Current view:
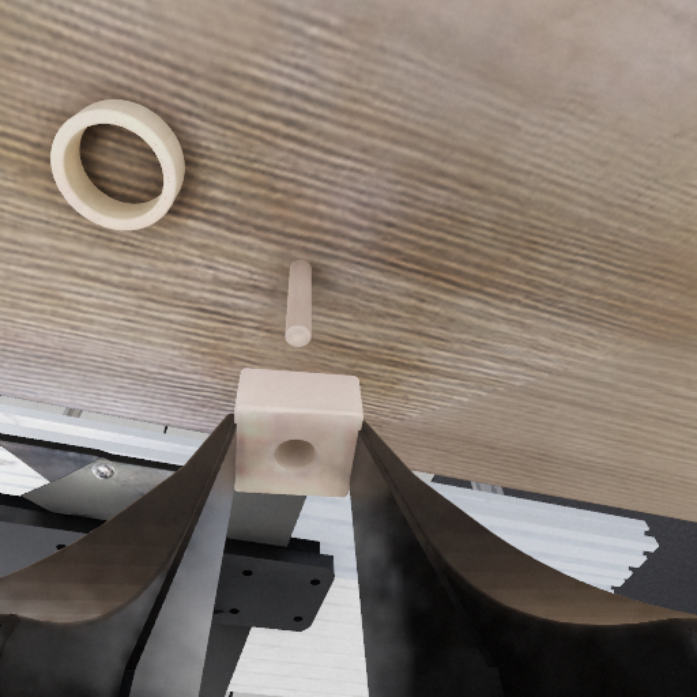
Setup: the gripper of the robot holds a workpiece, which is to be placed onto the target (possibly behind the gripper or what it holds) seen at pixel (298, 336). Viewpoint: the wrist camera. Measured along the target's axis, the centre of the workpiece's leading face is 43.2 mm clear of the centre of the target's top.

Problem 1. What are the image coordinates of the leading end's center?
(296, 414)
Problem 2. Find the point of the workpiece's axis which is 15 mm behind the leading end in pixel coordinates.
(295, 454)
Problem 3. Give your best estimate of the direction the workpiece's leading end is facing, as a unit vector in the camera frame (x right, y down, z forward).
[-0.06, -0.56, 0.83]
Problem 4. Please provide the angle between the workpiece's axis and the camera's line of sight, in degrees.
41°
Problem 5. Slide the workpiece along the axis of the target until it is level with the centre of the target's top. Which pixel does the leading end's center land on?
(299, 327)
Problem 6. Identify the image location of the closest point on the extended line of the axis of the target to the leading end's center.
(294, 425)
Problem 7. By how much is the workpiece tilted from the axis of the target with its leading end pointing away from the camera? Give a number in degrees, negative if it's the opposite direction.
1
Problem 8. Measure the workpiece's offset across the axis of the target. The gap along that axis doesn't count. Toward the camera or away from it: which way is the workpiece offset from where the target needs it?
Toward
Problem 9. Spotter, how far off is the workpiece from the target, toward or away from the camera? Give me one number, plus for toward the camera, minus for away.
+3.8 mm
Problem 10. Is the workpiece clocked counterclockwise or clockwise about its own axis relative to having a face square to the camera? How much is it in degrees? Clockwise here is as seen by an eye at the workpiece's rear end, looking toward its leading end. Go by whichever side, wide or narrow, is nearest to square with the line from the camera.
clockwise, 4°
